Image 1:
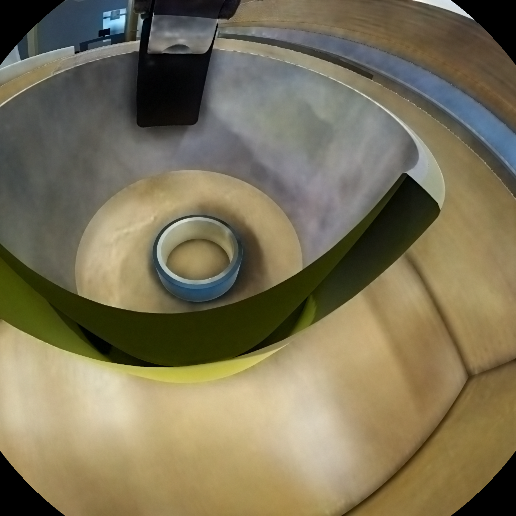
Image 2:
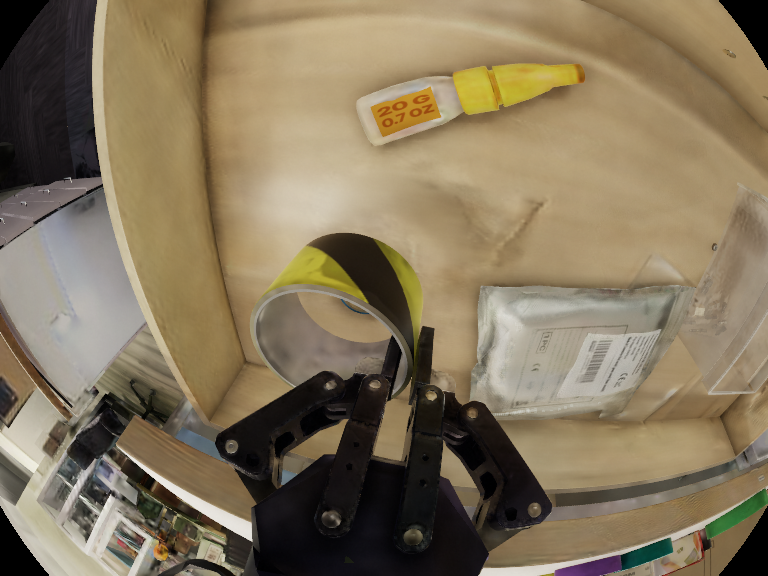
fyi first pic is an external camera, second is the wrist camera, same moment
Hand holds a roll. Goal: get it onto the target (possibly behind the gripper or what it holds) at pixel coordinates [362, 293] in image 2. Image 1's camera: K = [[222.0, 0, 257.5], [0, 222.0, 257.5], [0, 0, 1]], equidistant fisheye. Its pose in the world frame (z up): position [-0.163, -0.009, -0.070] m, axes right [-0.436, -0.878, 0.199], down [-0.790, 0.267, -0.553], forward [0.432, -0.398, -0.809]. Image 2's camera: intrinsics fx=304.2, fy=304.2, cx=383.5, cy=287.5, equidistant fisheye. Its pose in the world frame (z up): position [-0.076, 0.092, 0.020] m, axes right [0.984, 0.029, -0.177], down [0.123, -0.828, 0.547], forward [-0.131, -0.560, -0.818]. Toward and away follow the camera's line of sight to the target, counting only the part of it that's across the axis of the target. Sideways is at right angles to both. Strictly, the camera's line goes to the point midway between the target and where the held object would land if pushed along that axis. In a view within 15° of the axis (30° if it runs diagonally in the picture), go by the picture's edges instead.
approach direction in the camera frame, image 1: [-0.20, 0.55, 0.81]
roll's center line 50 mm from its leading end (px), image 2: [327, 353]
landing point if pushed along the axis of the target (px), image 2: [357, 287]
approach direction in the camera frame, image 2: [0.18, -0.55, 0.82]

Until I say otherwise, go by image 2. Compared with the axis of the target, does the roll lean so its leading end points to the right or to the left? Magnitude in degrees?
0 degrees
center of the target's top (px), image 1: [197, 247]
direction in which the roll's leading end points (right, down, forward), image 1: [-0.21, 0.55, 0.81]

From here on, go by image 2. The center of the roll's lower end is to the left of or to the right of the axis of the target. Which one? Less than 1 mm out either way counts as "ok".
left

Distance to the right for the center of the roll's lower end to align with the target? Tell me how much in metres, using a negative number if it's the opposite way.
+0.0048
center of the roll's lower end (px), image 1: [186, 239]

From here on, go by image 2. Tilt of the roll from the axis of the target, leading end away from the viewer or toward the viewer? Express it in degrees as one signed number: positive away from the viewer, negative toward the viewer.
0
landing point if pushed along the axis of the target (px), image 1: [187, 257]
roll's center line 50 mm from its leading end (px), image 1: [186, 71]
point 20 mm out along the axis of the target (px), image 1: [196, 208]
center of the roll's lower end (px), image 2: [353, 296]

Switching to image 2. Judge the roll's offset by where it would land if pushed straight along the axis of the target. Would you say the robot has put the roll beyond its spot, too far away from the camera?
No

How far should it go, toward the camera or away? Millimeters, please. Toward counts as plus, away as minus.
-3.2 mm
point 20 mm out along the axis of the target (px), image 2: [355, 312]
